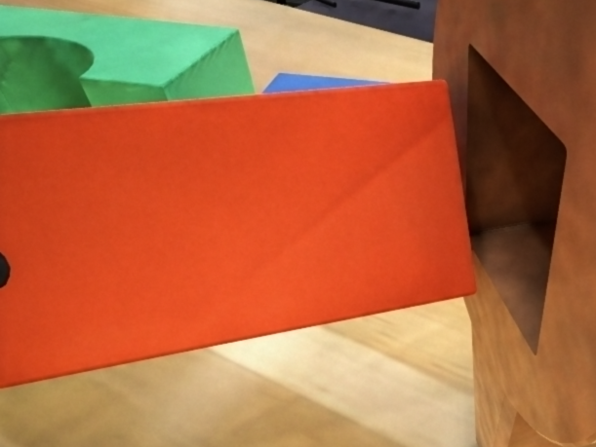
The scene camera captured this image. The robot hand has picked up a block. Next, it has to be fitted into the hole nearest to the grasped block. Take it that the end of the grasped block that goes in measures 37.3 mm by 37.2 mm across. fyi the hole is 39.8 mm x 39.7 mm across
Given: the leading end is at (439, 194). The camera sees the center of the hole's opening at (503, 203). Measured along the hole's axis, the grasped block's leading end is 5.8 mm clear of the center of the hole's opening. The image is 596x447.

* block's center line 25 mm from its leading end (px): (315, 211)
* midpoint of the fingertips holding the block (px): (18, 287)
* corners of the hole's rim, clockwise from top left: (468, 41), (568, 147), (536, 358), (465, 235)
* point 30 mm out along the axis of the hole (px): (330, 230)
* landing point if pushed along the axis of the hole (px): (466, 190)
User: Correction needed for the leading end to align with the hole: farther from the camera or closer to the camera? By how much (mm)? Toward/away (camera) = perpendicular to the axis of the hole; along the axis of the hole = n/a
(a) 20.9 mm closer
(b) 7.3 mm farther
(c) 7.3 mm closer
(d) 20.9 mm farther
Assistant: a
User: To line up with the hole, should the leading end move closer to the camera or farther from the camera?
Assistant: closer
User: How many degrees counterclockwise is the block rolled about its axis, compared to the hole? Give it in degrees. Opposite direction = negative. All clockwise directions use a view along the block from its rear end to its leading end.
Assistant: +31
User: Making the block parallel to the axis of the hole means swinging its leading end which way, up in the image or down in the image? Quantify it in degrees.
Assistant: 0°
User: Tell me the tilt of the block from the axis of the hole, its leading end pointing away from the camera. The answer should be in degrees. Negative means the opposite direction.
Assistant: 0
